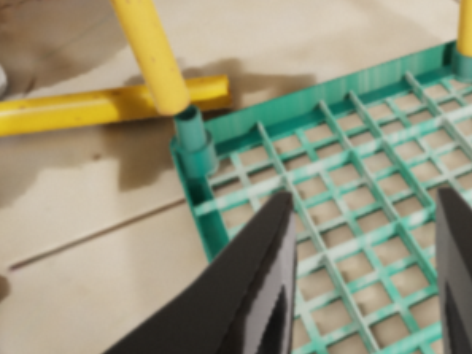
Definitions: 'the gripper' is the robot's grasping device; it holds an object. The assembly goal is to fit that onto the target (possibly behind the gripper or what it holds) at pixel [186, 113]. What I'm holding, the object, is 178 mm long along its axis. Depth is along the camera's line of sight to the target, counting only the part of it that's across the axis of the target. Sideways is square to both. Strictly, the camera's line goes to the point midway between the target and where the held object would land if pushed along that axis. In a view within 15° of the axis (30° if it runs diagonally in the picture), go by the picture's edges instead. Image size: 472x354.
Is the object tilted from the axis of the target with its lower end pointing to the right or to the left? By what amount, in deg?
7° right

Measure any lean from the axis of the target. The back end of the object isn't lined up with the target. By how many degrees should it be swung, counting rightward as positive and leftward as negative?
+7°

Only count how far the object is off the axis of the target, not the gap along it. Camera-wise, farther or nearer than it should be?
Farther

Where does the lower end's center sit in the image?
(173, 103)

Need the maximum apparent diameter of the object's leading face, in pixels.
35

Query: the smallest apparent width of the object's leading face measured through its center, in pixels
21

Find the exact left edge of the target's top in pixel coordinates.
(172, 117)

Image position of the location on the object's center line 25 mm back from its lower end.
(160, 70)

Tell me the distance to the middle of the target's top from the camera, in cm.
40.2 cm

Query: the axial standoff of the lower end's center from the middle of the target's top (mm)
6

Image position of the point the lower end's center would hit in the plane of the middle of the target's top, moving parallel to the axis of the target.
(175, 111)
